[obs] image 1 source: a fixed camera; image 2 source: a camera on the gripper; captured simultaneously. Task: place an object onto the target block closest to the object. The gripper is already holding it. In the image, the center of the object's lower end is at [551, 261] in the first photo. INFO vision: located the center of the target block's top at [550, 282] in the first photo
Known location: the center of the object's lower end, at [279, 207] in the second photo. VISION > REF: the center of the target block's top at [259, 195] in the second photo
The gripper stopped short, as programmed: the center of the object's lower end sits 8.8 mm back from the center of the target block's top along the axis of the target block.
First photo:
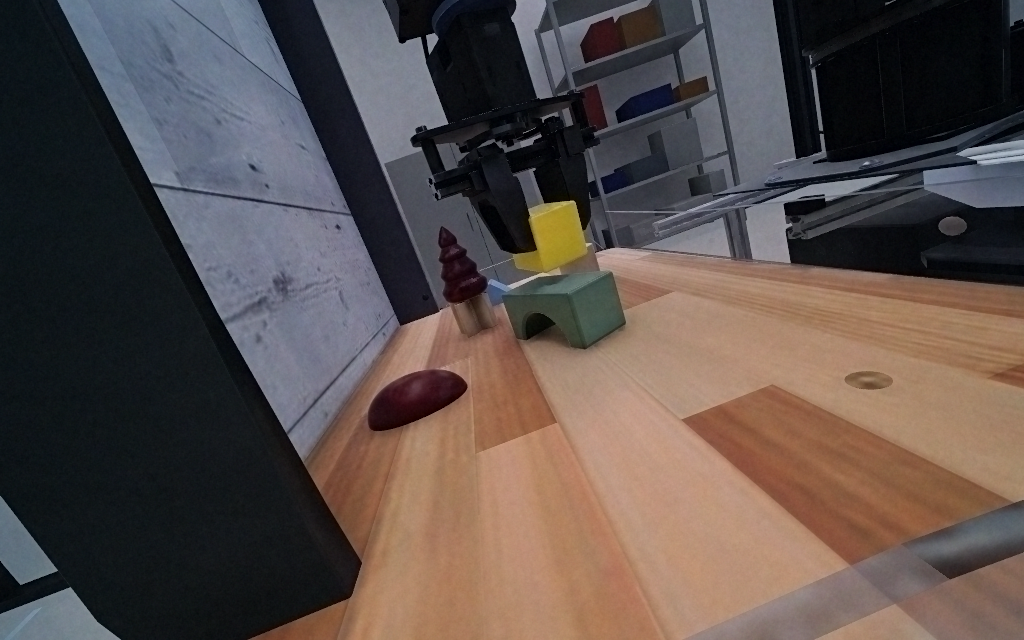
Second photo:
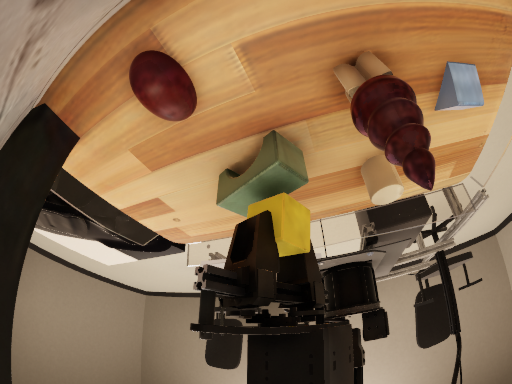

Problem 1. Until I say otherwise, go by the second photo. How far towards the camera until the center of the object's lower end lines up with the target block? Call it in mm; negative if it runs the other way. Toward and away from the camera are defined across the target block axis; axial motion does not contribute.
2.2

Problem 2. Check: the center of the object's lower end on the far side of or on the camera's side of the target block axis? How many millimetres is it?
far side, 2.2 mm

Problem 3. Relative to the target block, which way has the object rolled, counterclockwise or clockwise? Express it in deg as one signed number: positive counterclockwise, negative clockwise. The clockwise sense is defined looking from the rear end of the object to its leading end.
-5

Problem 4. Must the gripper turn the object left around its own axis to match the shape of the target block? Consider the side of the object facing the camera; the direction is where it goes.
yes

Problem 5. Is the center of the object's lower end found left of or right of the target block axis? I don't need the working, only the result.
right

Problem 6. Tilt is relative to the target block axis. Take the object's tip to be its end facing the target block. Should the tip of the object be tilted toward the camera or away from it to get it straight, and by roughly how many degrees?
Away from the camera, 4°

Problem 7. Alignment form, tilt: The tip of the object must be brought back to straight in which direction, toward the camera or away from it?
The tip must be brought back 4° away from the camera.

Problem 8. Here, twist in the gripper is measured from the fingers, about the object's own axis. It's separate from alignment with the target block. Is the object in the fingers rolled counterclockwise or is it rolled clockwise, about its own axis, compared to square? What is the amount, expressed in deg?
clockwise, 2 degrees

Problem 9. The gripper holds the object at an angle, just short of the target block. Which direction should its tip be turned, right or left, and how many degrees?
Left, 7 degrees

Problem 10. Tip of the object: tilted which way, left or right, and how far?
7° to the right
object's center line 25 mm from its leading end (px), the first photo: [539, 217]
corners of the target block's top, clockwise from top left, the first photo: [499, 294], [538, 276], [612, 269], [567, 292]
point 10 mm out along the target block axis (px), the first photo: [544, 264]
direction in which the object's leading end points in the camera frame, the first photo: [0.28, 0.89, 0.37]
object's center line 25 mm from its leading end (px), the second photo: [277, 244]
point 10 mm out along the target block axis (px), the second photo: [259, 208]
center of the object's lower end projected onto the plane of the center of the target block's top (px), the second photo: [278, 195]
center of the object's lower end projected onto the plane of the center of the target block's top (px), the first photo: [556, 276]
